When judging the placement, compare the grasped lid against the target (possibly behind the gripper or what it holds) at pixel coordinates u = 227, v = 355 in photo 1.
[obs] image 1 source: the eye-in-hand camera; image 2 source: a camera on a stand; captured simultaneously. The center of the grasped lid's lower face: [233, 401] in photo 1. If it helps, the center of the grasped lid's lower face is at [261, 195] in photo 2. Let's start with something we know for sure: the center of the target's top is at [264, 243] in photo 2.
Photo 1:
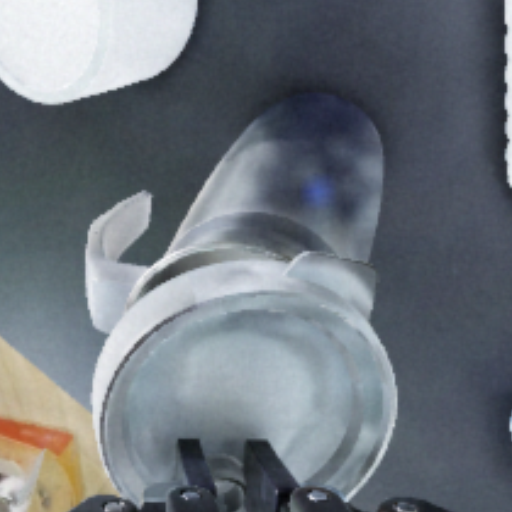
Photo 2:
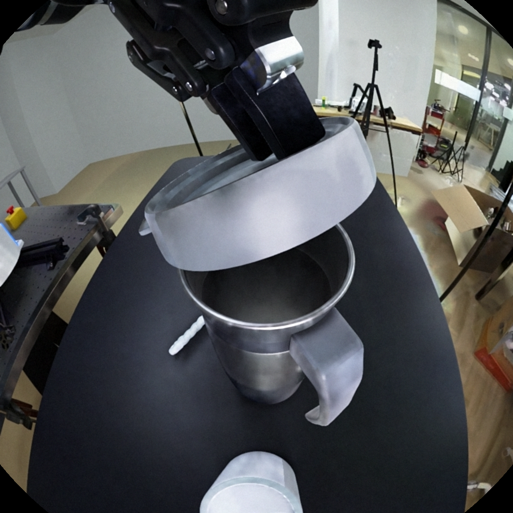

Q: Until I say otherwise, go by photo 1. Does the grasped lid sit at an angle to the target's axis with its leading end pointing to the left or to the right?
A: Left

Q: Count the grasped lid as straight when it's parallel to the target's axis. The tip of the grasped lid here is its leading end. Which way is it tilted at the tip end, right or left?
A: left

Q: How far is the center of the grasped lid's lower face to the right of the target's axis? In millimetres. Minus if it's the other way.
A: 7.5

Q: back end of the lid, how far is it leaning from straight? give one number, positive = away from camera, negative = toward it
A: -15°

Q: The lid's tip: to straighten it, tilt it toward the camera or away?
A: Toward, by 15°.

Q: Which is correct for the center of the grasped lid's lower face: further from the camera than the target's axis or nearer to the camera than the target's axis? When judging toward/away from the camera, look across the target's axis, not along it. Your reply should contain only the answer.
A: Further

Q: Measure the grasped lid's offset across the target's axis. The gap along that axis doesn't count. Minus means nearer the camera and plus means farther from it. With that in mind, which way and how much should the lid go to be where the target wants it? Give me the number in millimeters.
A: -2.1 mm
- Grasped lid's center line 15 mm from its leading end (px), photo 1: [242, 423]
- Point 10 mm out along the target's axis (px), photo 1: [221, 370]
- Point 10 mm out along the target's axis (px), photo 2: [264, 226]
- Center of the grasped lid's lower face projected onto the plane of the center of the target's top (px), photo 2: [262, 231]
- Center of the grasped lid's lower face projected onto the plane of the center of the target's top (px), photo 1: [245, 367]

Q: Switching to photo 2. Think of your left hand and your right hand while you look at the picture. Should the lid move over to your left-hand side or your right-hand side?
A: It should move over to the right-hand side.

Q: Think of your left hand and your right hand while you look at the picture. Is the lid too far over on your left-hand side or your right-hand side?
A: It's too far over on the left-hand side.
